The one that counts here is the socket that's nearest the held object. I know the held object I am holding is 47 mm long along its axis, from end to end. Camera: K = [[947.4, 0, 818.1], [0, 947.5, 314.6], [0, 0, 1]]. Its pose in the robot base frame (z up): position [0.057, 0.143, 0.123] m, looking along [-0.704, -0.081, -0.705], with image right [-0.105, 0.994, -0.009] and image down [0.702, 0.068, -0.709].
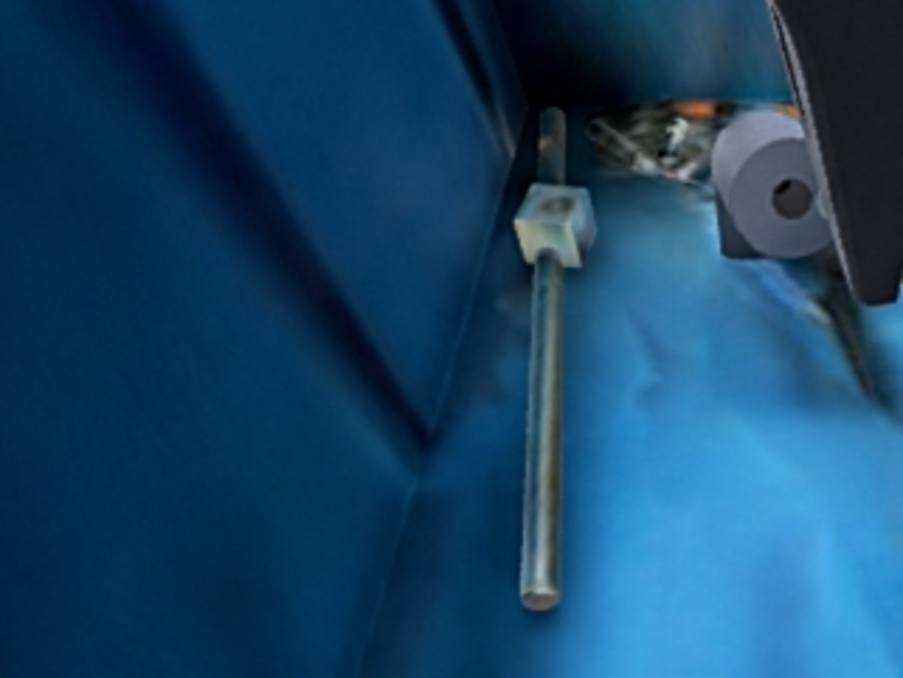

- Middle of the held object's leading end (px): [836, 200]
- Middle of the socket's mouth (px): [792, 199]
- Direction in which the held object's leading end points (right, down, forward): [-0.19, -0.27, 0.94]
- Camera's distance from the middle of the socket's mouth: 14.2 cm
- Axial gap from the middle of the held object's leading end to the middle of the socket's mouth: 25.2 mm
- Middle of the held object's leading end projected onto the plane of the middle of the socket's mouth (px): [798, 161]
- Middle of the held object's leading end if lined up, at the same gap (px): [828, 244]
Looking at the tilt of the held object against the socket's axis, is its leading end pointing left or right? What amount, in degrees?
Can't tell exactly from this view: probably between 46 degrees left and 20 degrees right. I'd look again from closer, or from another side.
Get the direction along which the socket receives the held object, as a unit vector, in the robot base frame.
[-0.86, -0.30, -0.41]
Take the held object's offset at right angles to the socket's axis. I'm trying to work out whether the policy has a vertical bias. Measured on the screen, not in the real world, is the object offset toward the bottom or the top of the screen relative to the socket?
Top
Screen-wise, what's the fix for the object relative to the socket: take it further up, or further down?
Take it further down on the screen.
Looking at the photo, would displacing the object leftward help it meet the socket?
Yes
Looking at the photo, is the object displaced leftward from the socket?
No
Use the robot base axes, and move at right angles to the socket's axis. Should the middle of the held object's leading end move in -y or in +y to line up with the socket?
-y
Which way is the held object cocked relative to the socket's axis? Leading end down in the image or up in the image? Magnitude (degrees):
Unclear from this view: somewhere between 19 degrees up and 47 degrees down. I'd look again from closer, or from another side.
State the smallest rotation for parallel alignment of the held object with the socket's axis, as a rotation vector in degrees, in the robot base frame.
[-1, 4, 0]
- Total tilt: 4 degrees
